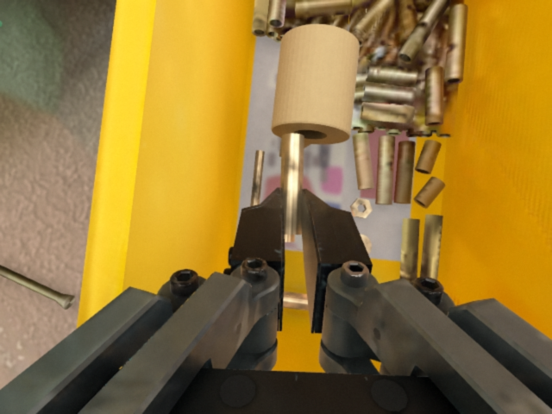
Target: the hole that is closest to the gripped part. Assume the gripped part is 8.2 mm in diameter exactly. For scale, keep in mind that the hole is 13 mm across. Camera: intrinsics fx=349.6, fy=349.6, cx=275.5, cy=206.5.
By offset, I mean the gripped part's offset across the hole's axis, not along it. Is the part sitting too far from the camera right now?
No
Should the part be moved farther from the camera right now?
Yes
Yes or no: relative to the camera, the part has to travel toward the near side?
No
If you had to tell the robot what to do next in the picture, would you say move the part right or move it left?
I'd say move it right.
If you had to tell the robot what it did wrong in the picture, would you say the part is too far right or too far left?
I'd say it's too far left.
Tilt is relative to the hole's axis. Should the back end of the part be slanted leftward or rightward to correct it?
It should be slanted leftward.
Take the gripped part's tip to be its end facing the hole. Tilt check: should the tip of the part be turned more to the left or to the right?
right
